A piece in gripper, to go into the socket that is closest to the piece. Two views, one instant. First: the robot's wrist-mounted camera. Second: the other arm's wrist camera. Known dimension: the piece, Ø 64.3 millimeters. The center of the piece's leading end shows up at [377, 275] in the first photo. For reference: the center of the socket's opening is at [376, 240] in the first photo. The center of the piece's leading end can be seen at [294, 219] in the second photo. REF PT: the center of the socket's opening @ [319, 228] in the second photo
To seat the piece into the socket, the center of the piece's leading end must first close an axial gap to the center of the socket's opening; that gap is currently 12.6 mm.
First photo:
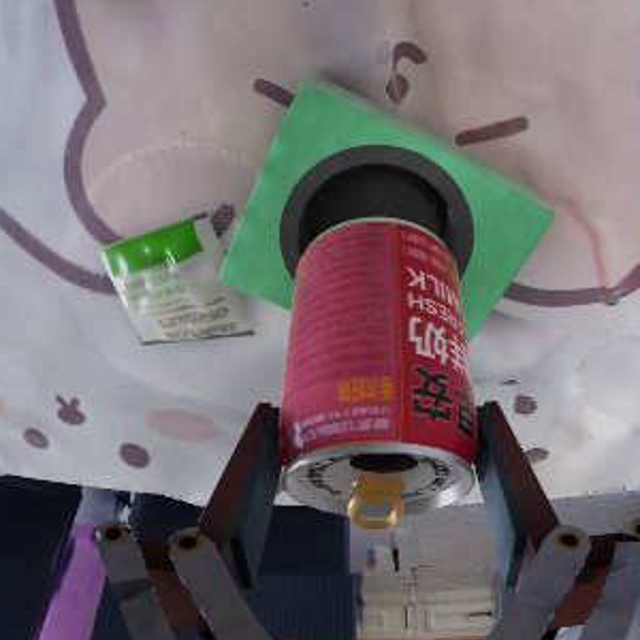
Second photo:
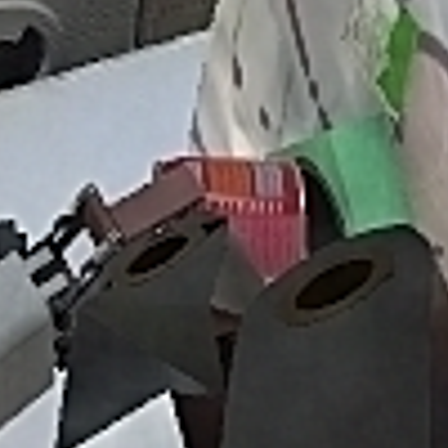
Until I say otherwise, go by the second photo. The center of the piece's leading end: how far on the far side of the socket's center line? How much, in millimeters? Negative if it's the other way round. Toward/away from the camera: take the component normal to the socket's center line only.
4

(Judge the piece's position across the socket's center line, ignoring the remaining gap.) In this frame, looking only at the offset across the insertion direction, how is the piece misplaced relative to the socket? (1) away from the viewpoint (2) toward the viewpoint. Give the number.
1

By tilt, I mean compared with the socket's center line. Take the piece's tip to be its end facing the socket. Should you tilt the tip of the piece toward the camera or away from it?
away

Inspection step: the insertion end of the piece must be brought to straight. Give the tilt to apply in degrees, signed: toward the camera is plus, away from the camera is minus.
-9°

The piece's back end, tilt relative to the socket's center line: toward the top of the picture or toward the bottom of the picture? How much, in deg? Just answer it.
19° up
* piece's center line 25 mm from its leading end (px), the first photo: [377, 325]
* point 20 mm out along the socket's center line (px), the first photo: [376, 260]
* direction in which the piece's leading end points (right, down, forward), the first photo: [-0.01, -0.78, 0.62]
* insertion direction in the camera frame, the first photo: [-0.02, -0.52, 0.86]
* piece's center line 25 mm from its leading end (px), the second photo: [256, 219]
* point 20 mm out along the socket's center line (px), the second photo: [292, 239]
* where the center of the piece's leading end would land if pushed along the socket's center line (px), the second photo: [311, 213]
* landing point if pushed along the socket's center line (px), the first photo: [376, 262]

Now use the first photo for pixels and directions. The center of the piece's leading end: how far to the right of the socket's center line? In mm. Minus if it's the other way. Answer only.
0
